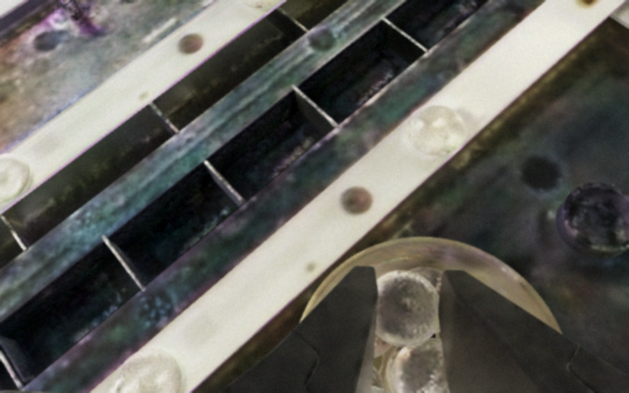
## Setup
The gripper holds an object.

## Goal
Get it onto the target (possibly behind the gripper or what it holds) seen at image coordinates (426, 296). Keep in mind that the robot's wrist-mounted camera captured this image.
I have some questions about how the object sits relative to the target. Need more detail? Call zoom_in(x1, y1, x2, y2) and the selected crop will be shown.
zoom_in(330, 193, 530, 393)
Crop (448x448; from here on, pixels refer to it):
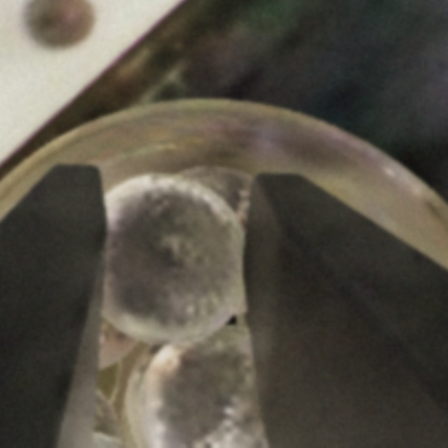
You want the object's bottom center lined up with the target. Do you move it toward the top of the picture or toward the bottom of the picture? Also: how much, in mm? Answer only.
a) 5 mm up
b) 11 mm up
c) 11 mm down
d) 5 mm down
a
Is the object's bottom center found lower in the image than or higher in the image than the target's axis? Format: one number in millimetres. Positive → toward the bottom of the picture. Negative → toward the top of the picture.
5
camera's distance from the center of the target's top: 12.9 cm
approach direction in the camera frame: [0.09, 0.41, 0.91]
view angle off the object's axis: 12 degrees
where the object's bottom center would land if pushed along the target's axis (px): [158, 278]
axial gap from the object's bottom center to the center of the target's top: 8 mm
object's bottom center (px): [163, 259]
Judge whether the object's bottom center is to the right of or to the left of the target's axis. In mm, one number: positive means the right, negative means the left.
-6
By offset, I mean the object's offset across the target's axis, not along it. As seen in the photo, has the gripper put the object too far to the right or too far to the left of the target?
It has put it too far to the left.
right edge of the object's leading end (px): [248, 258]
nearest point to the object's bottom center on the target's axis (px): [225, 209]
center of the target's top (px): [217, 231]
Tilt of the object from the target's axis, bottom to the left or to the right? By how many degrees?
left, 4 degrees
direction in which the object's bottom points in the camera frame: [0.02, 0.36, 0.93]
